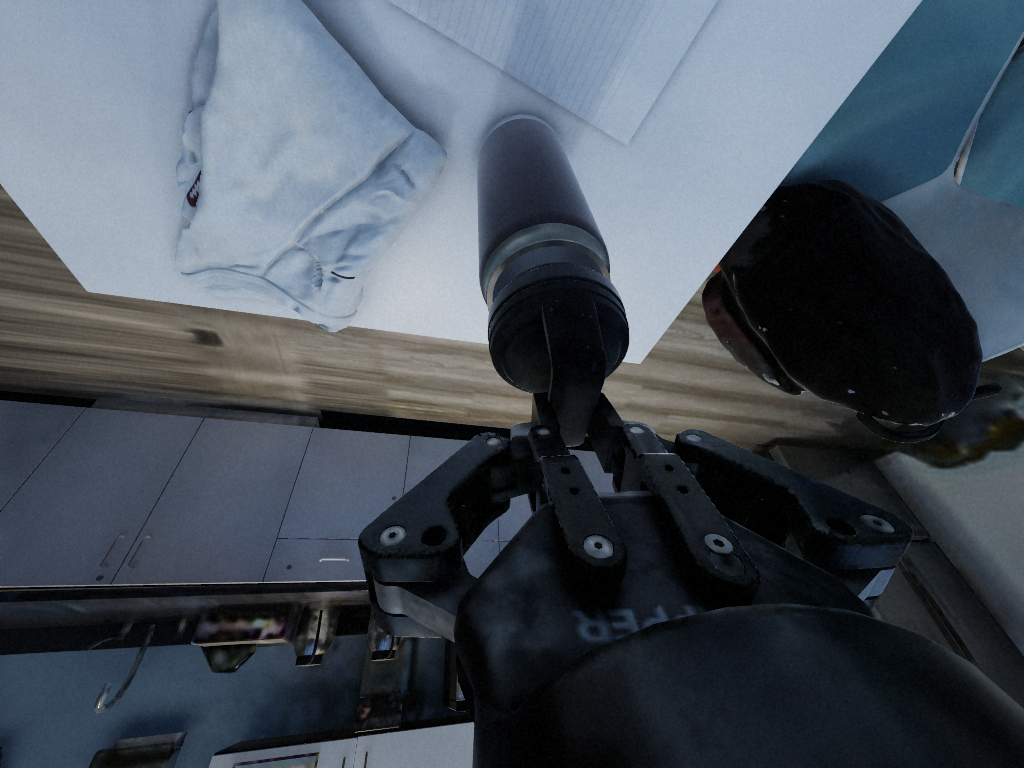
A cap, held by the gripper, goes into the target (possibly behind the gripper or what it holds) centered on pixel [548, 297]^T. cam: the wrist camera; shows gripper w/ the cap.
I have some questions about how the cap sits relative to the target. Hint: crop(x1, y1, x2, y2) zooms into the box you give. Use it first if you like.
crop(420, 170, 740, 490)
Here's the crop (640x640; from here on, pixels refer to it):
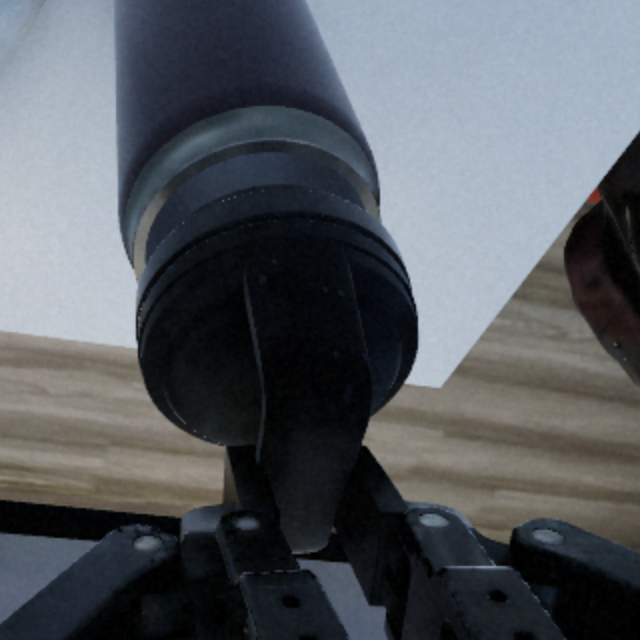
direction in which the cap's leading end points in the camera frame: [-0.04, -0.78, 0.63]
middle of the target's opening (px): (256, 255)
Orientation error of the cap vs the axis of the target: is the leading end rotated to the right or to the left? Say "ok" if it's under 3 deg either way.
ok
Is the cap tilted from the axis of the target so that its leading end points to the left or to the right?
right
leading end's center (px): (265, 288)
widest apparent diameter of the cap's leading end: 238 px
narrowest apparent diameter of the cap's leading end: 181 px
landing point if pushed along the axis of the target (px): (258, 252)
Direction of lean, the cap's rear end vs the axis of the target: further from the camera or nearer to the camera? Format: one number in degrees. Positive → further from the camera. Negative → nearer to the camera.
-1
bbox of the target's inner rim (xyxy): [145, 152, 368, 336]
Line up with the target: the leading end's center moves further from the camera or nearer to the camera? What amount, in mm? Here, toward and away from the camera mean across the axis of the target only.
further, 1 mm
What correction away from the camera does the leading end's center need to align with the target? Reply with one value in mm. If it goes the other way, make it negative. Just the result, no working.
1
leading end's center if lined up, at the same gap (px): (264, 291)
